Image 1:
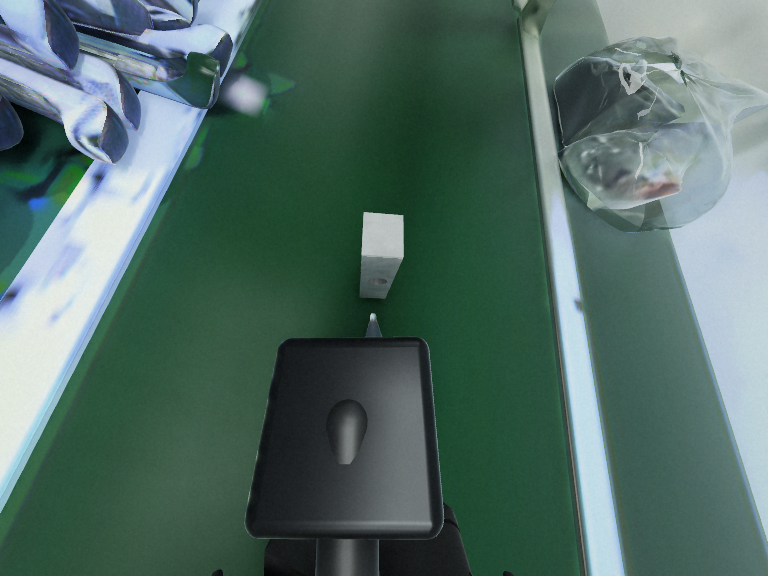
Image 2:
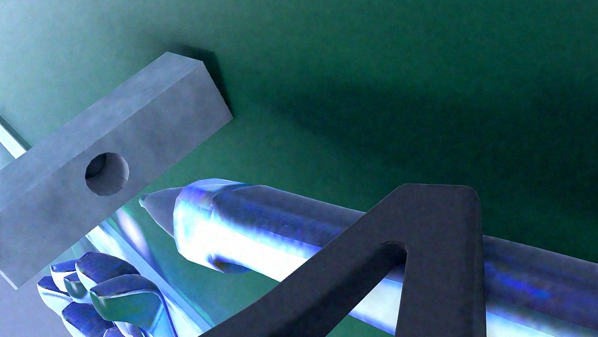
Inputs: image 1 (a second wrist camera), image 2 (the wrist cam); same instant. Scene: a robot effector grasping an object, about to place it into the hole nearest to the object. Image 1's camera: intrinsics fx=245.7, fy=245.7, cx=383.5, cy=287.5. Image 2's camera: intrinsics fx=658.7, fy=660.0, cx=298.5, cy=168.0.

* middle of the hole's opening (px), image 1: (377, 281)
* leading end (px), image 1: (373, 313)
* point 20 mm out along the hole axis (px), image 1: (376, 308)
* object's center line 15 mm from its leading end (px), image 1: (373, 335)
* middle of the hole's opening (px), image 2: (107, 174)
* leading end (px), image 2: (143, 199)
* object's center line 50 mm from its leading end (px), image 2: (246, 232)
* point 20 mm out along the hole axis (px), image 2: (132, 192)
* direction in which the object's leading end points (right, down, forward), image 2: [-0.66, -0.12, 0.74]
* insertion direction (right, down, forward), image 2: [-0.59, -0.25, 0.77]
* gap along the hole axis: 23.7 mm
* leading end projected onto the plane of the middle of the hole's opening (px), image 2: (113, 178)
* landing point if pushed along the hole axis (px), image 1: (374, 281)
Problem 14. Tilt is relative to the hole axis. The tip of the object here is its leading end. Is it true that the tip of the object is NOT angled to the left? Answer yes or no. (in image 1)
no
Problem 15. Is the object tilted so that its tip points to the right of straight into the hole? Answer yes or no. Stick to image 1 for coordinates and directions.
no
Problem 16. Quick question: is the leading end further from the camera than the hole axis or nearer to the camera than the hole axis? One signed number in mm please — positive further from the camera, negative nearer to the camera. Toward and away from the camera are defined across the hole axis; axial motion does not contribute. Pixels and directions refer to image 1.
+0.6
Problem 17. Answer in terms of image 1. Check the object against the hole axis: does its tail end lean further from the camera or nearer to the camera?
further
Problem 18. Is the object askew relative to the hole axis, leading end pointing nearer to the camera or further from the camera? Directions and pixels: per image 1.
nearer
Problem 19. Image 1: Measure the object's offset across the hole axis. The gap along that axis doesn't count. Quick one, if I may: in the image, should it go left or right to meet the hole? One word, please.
right
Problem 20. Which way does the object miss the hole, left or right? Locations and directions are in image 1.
left
